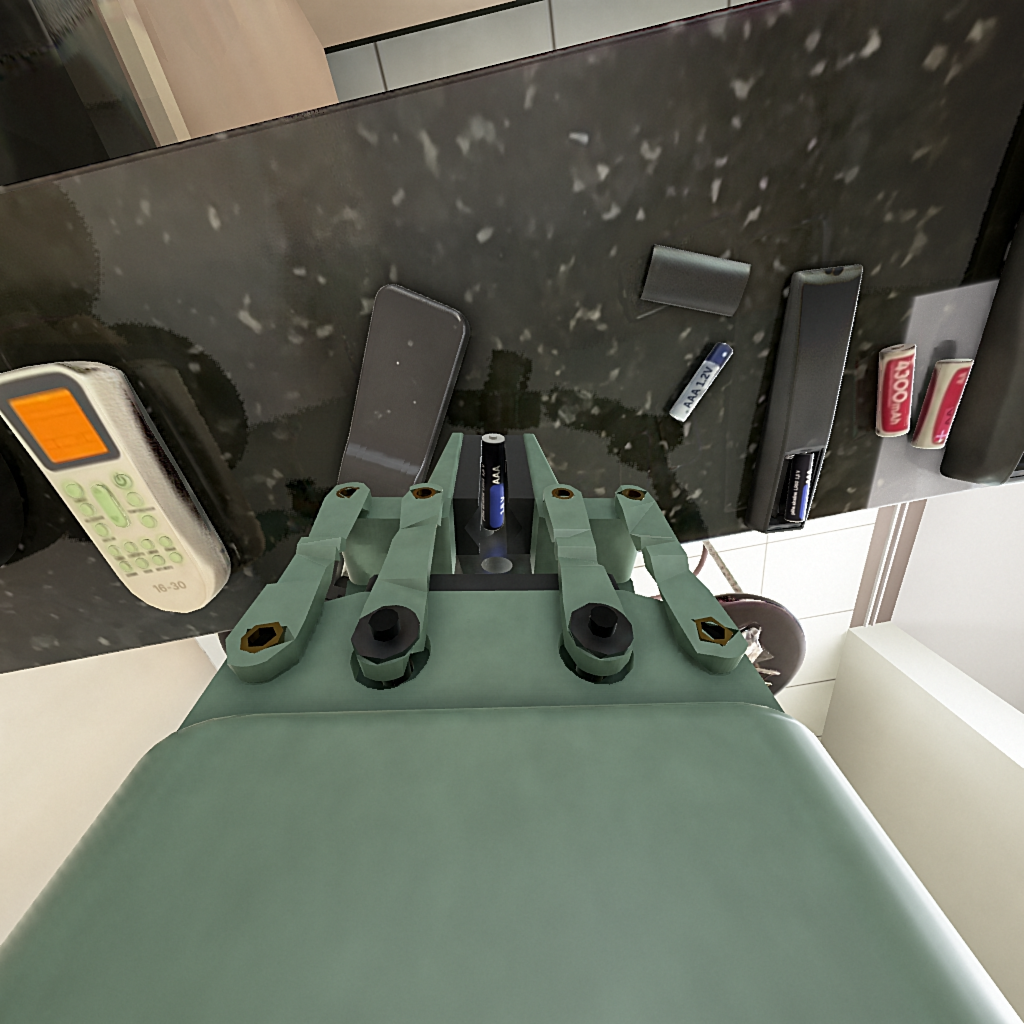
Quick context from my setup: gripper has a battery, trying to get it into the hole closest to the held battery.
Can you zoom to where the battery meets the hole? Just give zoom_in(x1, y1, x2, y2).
zoom_in(430, 430, 560, 560)
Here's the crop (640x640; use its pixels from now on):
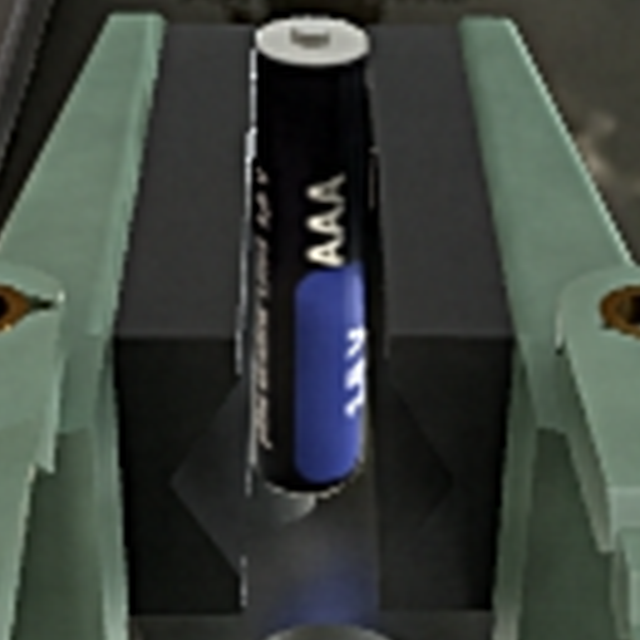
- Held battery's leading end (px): (307, 469)
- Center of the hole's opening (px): (250, 496)
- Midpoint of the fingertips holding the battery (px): (310, 154)
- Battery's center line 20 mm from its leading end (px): (309, 286)
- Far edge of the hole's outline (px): (252, 468)
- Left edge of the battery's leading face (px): (252, 468)
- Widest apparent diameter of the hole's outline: 129 px
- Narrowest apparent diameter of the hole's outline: 59 px
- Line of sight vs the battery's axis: 54 deg
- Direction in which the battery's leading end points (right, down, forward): [-0.04, 0.83, 0.56]
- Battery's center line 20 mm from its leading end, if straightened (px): (313, 270)
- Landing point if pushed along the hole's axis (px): (306, 497)
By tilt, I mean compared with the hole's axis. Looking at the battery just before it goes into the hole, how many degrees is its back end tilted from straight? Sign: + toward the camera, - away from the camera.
+10°
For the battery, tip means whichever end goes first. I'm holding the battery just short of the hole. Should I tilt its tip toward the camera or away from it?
Toward the camera.
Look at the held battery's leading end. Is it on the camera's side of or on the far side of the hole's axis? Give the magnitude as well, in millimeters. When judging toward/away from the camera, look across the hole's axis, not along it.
0.0 mm
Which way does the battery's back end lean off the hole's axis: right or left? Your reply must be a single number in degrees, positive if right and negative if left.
-1
